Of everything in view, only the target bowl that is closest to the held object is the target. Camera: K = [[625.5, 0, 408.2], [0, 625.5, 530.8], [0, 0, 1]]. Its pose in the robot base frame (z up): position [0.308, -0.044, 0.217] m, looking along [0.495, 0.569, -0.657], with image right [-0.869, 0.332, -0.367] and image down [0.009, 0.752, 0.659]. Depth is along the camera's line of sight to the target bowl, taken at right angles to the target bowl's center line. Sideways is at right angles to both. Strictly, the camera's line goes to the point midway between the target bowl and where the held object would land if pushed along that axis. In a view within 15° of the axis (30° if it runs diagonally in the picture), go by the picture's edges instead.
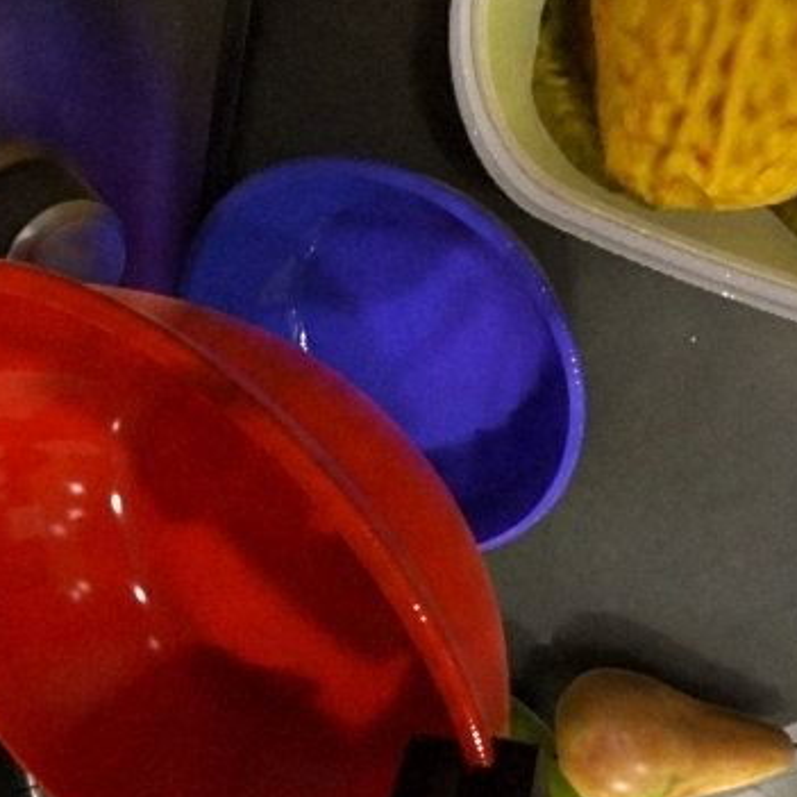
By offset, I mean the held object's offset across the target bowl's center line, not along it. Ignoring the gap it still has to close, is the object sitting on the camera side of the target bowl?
Yes
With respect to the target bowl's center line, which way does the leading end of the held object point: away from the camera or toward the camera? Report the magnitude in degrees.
7° away
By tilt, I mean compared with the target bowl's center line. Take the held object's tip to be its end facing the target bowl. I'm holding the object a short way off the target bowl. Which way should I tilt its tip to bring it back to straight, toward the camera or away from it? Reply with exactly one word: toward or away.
toward
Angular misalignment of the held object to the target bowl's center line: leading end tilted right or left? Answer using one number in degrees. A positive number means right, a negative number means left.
12
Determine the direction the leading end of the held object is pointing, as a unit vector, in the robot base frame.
[-0.03, 0.25, -0.97]
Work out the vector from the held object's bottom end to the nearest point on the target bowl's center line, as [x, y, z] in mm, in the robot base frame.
[18.4, 2.3, 0.0]
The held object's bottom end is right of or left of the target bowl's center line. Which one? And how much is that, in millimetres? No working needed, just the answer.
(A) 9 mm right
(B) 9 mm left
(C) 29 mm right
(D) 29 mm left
A
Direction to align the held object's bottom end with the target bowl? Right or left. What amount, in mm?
9 mm left
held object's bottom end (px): [284, 563]
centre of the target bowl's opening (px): [365, 399]
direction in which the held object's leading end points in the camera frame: [0.46, -0.45, 0.76]
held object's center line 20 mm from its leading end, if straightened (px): [237, 629]
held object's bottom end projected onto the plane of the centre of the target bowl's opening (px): [411, 386]
